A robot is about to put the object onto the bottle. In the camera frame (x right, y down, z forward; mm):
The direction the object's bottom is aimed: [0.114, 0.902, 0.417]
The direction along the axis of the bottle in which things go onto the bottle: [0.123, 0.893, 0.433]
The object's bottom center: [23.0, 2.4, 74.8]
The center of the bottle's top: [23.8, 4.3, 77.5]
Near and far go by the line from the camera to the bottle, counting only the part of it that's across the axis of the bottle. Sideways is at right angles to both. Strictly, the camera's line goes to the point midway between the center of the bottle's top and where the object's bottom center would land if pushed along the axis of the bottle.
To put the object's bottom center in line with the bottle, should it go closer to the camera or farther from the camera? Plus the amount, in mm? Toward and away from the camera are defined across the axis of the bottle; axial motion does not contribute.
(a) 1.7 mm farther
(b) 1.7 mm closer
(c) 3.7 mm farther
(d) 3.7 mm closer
a
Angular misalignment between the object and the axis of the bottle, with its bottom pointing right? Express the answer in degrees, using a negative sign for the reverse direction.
0
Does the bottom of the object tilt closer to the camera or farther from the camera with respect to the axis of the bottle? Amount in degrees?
1 deg closer
